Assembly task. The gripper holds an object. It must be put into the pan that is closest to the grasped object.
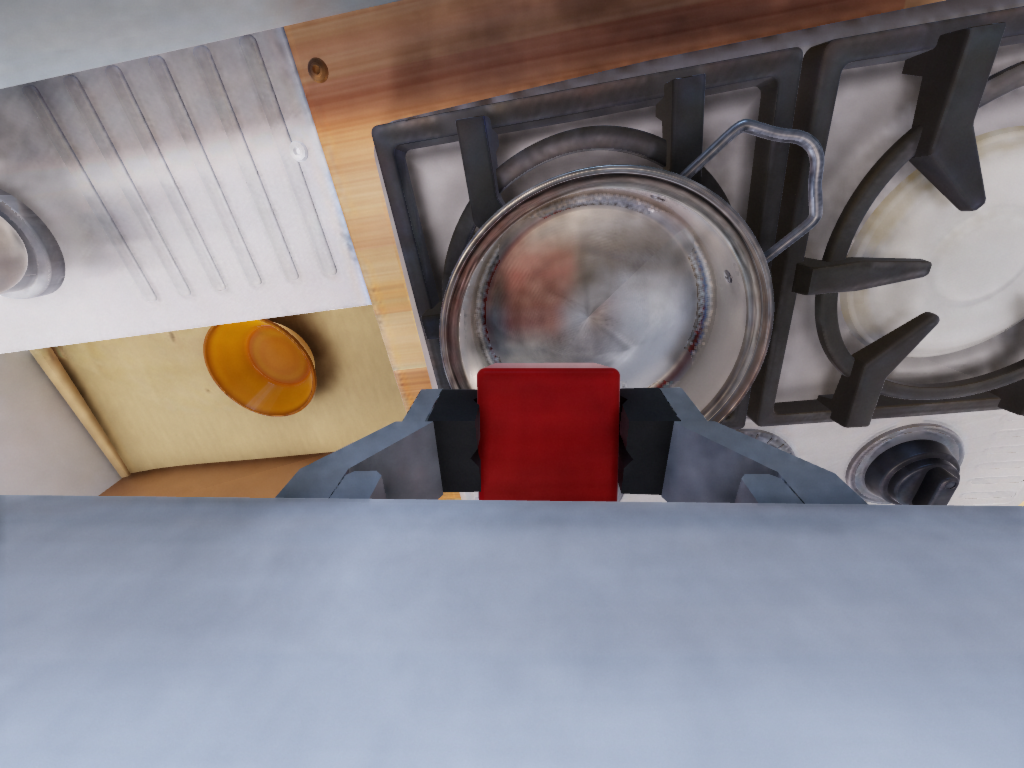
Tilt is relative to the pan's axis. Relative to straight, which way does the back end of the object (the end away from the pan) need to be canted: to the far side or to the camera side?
Far side
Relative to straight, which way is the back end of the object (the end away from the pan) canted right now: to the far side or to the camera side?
Camera side
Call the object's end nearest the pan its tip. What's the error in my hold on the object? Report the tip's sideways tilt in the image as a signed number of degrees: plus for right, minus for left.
-4°
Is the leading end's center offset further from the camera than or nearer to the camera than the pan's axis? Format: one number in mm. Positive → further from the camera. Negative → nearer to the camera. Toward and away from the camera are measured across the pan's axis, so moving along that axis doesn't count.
+8.6
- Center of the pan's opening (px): [599, 349]
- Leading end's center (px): [544, 415]
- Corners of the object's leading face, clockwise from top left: [491, 362], [598, 362], [597, 467], [492, 466]
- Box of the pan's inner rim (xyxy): [444, 172, 767, 470]
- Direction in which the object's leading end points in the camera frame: [0.06, -0.09, 0.99]
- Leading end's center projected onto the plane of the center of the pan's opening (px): [543, 384]
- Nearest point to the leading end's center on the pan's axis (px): [609, 377]
